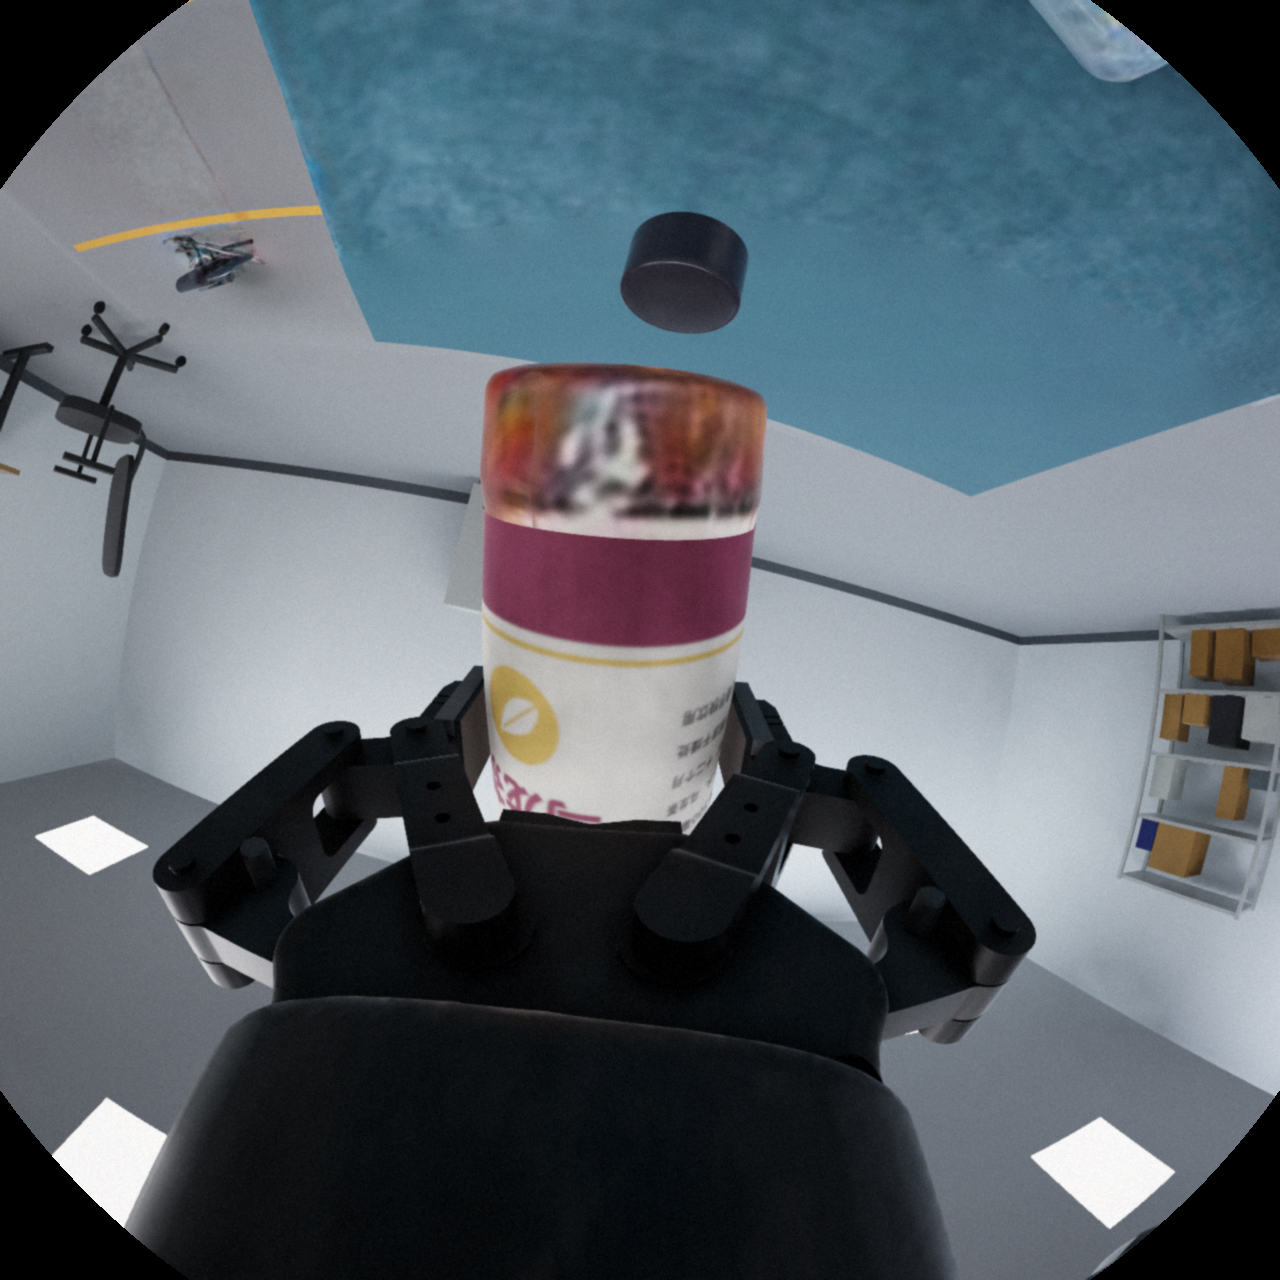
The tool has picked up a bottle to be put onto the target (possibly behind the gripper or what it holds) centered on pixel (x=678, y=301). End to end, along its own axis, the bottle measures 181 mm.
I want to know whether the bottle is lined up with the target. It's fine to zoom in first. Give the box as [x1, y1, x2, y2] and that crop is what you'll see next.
[240, 70, 940, 770]
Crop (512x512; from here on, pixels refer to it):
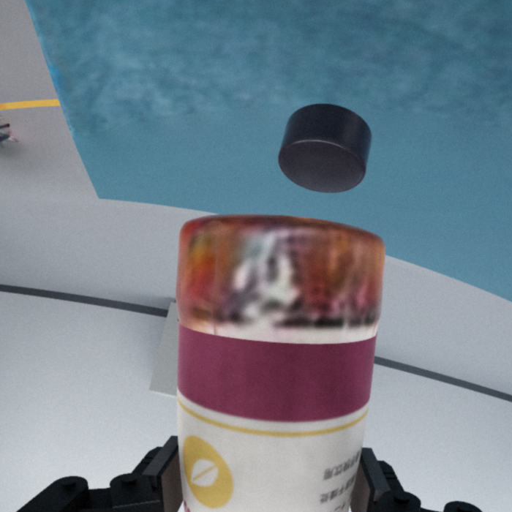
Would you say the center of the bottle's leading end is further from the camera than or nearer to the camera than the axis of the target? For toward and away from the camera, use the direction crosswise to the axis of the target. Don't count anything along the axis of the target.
Nearer
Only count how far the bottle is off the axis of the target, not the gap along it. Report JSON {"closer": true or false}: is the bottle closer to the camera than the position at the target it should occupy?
{"closer": true}
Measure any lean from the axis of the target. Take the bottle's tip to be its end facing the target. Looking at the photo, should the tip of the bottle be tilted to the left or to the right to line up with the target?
To the right.
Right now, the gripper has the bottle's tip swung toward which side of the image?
Left
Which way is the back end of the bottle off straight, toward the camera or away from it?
Away from the camera, by 26°.
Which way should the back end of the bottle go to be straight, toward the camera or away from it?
Toward the camera, by 26°.
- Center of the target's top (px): x=320, y=169
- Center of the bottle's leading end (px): x=283, y=222
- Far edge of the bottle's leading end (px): x=278, y=227
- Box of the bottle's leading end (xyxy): [186, 211, 377, 232]
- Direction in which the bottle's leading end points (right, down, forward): [0.08, -0.91, -0.40]
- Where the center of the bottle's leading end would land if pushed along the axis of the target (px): x=299, y=161
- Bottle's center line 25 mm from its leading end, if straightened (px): x=265, y=294
